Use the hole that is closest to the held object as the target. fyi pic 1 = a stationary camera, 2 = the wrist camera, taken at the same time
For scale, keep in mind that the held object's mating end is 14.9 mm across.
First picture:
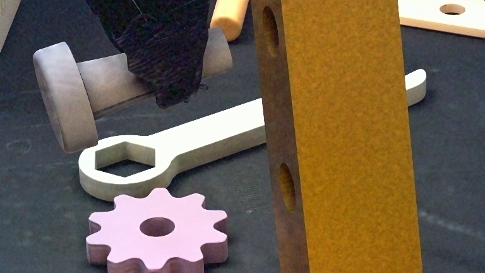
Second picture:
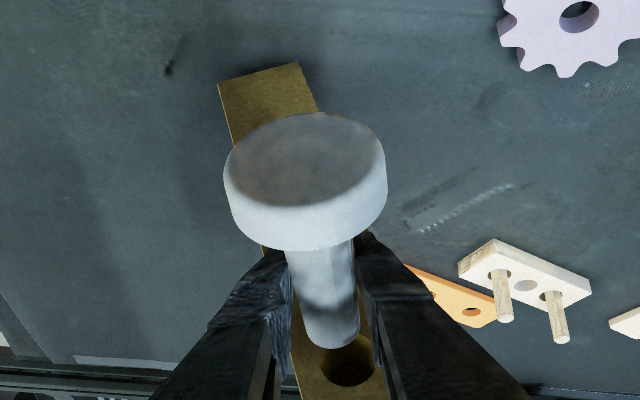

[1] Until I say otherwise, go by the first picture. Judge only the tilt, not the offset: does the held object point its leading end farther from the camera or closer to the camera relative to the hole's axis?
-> Closer

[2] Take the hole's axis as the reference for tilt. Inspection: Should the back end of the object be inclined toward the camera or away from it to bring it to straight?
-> The back end should be inclined 3° toward the camera.

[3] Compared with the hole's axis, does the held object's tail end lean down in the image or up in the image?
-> Down

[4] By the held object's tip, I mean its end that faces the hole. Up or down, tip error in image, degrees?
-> Up 8°

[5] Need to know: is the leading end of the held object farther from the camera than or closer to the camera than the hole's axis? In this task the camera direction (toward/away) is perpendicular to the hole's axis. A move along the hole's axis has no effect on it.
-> Closer

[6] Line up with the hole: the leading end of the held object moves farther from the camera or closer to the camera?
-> Farther
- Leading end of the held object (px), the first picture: [224, 48]
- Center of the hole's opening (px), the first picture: [270, 31]
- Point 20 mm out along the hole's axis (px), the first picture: [207, 41]
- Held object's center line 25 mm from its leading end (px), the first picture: [146, 72]
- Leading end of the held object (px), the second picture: [333, 326]
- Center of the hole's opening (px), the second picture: [348, 358]
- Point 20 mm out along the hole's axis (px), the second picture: [342, 324]
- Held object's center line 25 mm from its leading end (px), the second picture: [321, 260]
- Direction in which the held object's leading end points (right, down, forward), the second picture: [0.12, 0.73, 0.67]
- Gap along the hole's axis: 15 mm
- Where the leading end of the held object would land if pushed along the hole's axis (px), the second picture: [338, 352]
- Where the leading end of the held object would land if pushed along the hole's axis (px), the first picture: [273, 40]

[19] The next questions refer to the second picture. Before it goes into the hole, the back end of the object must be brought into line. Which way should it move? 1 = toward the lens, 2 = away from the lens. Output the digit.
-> 1

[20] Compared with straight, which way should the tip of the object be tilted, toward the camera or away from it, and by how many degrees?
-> Away from the camera, 9°
